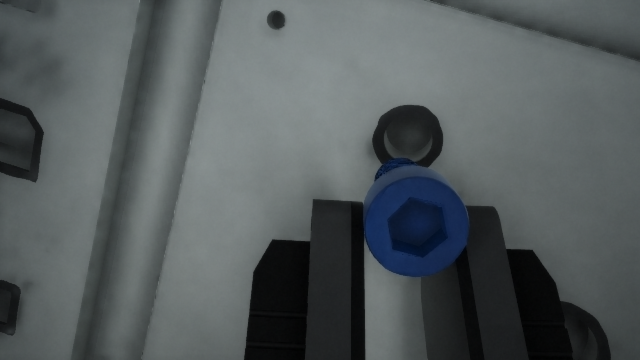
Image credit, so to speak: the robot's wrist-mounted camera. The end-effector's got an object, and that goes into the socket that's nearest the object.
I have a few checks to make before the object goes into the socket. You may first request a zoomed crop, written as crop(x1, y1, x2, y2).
crop(310, 80, 490, 260)
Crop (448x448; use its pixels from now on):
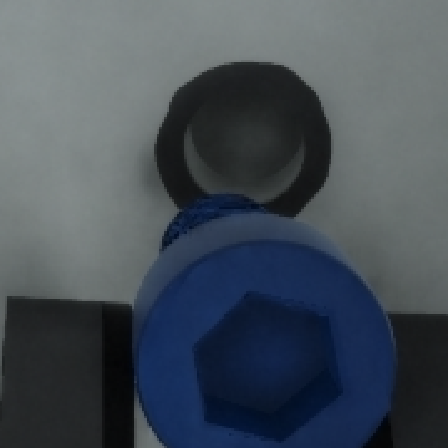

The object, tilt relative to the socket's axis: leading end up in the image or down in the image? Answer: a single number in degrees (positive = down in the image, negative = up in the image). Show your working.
Leading end at x=222, y=253
20 mm back along its center line: x=245, y=326
If it were straight, that would be at x=210, y=340
The difference has a component of 15.8 px up in the image
At about 17.95 px/mm, that's 15.8 / 17.95 = 0.9 mm
Its rear end leans asin(0.9 / 20) = 3° that way, so its leading end points down in the image
Answer: 3

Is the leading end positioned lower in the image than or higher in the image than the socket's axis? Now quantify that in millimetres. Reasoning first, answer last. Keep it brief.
Leading end at x=222, y=253, socket at x=243, y=148
Gap along the axis ≈ 15.3 mm
Pushed straight in, it lands at x=229, y=205
Its miss has a component of 57.5 px down in the image
Scale that way ≈ 13.39 px/mm
Offset = 57.5 / 13.39 = 4.3 mm
Answer: 4.3 mm lower

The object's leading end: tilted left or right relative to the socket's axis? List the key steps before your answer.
Leading end at x=222, y=253
20 mm back along its center line: x=245, y=326
If it were straight, that would be at x=210, y=340
The difference has a component of 35.2 px right
At about 18.81 px/mm, that's 35.2 / 18.81 = 1.9 mm
Its rear end leans asin(1.9 / 20) = 5° that way, so its leading end points left
Answer: Left
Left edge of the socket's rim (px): x=182, y=146
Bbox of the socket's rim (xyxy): [183, 89, 304, 206]
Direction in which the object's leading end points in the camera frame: [0.05, -0.19, 0.98]
